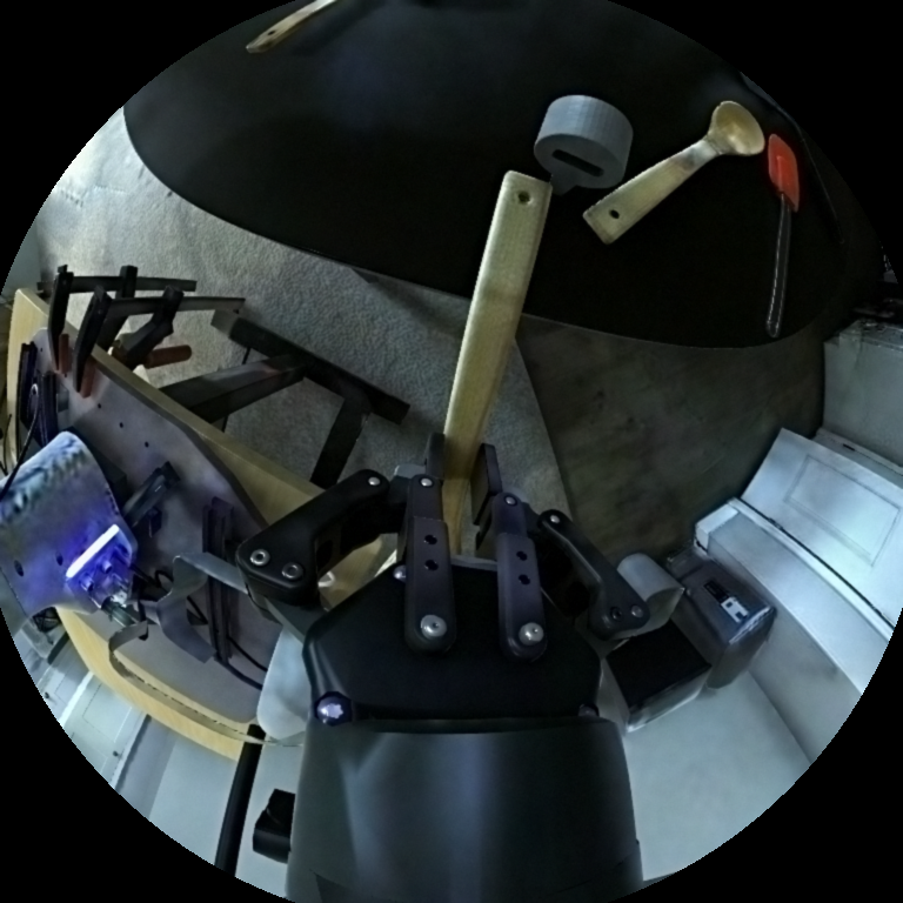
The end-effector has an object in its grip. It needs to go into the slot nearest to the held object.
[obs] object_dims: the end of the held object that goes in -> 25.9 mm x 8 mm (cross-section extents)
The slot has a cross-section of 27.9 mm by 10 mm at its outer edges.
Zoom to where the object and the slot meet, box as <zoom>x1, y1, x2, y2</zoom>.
<zoom>380, 120, 630, 370</zoom>
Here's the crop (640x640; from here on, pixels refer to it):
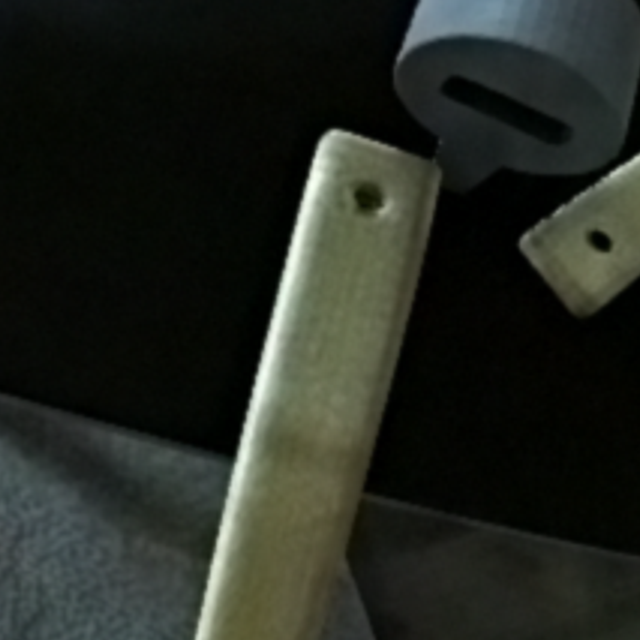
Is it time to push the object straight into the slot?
No. Tilt the object's back end 4 degrees left and 4 degrees away from the camera, pivoting on its leading end. Shift the object 21.3 mm right and 11.4 mm toward the camera. Then push it straight in.
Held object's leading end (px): (382, 149)
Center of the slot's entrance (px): (507, 110)
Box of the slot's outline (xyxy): [435, 70, 579, 150]
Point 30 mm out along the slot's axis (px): (473, 220)
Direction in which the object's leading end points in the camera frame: [0.25, -0.94, -0.24]
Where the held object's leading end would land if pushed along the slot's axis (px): (398, 103)
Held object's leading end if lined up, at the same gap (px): (492, 159)
